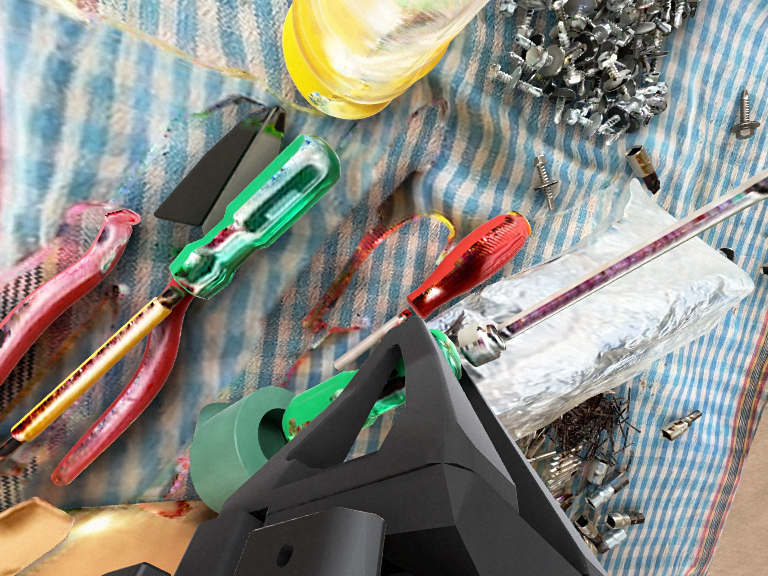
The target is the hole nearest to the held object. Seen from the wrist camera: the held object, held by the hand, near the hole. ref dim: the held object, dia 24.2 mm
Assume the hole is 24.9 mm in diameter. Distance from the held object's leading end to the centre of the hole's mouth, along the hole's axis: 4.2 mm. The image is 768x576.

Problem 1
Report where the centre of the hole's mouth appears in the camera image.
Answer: (282, 437)
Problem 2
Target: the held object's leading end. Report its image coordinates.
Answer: (298, 428)
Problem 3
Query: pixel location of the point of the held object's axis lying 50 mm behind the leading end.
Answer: (387, 381)
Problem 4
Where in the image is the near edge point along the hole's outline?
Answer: (260, 448)
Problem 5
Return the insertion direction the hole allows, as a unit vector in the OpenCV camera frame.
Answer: [-0.77, 0.49, 0.41]
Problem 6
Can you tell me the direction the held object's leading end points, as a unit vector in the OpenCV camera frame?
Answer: [-0.75, 0.50, 0.43]
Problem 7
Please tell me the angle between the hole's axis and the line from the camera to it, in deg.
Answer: 44°
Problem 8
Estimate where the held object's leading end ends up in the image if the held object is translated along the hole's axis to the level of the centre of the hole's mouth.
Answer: (291, 431)
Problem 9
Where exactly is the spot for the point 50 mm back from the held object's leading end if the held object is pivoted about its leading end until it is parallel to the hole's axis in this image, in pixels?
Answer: (388, 381)
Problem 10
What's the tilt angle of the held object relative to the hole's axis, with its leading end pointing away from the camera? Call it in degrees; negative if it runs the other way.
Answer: 1
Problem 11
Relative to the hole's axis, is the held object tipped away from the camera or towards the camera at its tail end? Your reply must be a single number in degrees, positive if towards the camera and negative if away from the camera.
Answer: 1
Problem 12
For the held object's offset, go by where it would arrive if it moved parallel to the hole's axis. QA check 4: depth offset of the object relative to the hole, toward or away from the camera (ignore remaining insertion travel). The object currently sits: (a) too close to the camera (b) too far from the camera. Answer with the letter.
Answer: b
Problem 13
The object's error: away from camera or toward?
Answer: Away from the camera.
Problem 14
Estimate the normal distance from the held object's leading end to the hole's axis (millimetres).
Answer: 5.7 mm
